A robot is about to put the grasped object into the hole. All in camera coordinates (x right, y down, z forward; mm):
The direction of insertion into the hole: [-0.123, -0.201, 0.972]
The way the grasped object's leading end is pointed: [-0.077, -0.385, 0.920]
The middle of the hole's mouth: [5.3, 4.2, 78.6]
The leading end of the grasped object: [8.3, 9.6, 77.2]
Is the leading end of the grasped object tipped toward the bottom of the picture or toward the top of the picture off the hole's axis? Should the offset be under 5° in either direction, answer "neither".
up
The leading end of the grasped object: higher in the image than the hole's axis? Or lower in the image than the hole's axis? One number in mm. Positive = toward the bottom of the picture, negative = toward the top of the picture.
5.0
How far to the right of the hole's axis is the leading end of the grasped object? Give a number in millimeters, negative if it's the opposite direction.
2.7
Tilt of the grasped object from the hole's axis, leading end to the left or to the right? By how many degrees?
right, 2.5°
